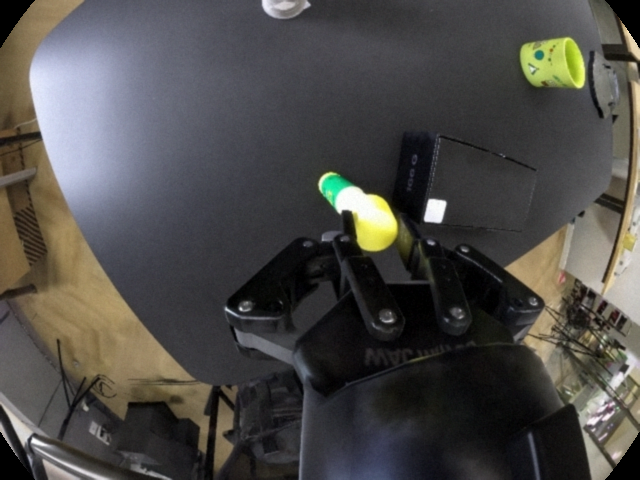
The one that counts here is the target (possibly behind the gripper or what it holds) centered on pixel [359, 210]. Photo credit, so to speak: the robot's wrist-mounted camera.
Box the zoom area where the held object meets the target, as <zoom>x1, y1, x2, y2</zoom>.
<zoom>320, 180, 420, 280</zoom>
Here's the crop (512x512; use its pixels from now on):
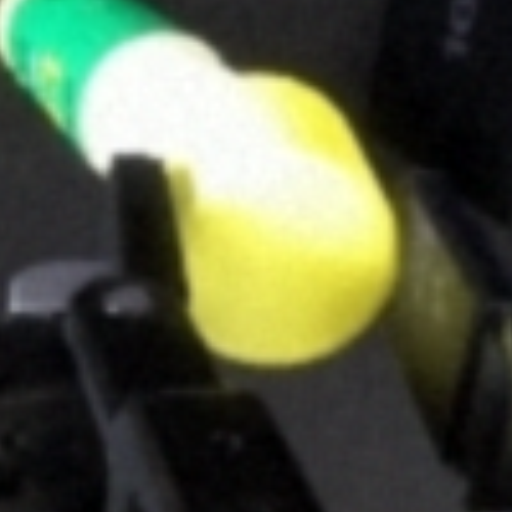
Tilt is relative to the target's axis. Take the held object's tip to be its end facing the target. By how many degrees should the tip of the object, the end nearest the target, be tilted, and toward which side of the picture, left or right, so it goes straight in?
12° to the left
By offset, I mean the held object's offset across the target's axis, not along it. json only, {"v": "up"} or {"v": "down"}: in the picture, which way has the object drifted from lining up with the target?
{"v": "up"}
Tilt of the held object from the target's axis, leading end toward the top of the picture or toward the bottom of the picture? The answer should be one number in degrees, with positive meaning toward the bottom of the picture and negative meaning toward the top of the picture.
-6
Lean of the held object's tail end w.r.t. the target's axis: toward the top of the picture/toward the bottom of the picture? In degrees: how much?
down, 6 degrees
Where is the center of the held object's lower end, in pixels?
(253, 174)
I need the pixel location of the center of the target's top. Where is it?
(204, 155)
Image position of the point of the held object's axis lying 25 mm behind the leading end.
(280, 252)
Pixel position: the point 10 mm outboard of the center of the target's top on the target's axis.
(225, 174)
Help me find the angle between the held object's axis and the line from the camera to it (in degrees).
25 degrees
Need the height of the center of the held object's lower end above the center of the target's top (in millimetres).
19.3 mm
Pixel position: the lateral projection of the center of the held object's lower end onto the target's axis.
(246, 194)
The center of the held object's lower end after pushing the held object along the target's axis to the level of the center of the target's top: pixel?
(210, 137)
